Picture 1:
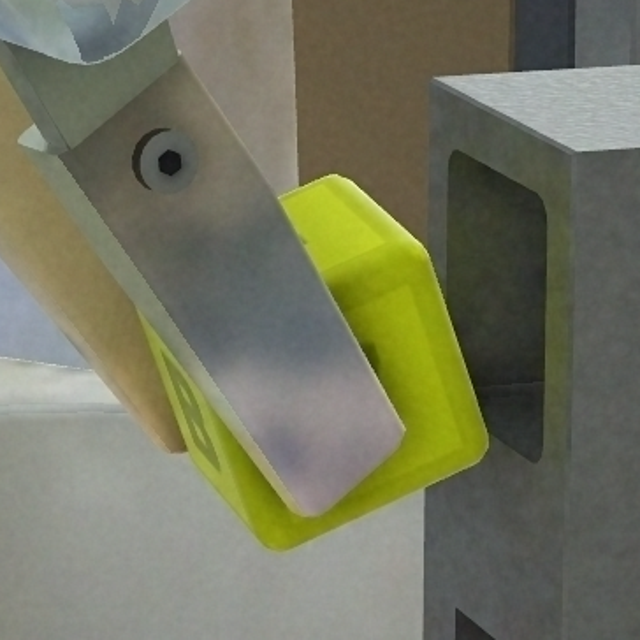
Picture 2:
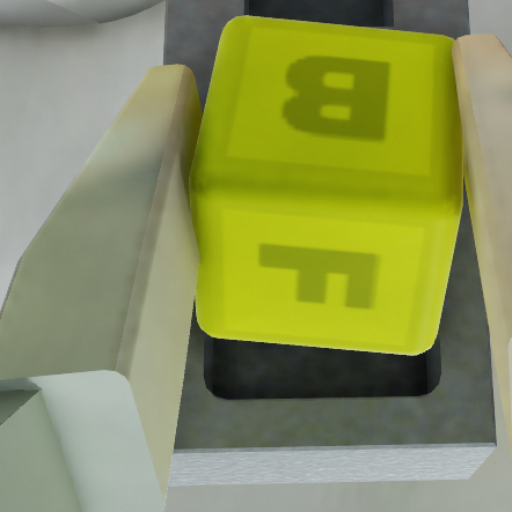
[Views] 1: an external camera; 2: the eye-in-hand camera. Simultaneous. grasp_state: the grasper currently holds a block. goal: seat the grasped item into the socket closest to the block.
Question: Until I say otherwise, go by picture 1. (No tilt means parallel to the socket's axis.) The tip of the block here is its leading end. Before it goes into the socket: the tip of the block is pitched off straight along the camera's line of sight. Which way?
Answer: Toward the lens
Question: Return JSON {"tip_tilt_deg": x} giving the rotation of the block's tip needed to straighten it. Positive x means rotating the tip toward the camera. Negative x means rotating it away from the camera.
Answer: {"tip_tilt_deg": -7}
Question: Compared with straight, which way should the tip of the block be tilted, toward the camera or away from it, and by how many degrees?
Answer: Away from the camera, 7°
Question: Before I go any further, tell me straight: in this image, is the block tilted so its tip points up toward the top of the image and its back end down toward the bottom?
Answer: Yes
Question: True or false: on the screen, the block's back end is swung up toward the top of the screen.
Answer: False
